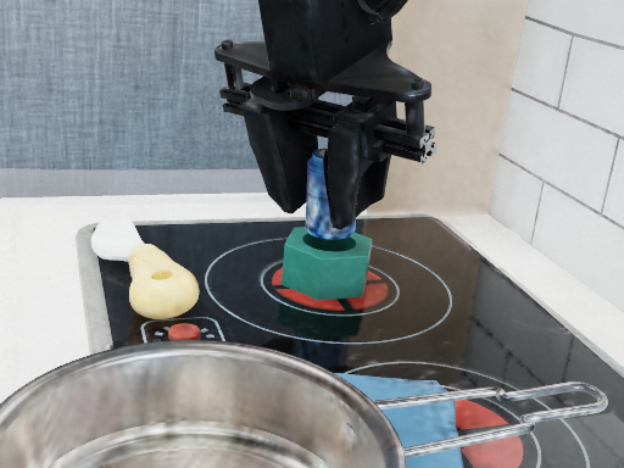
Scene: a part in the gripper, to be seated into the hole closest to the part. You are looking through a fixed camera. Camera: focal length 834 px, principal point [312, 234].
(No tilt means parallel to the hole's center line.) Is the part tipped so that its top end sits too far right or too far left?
left
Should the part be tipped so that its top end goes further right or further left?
right
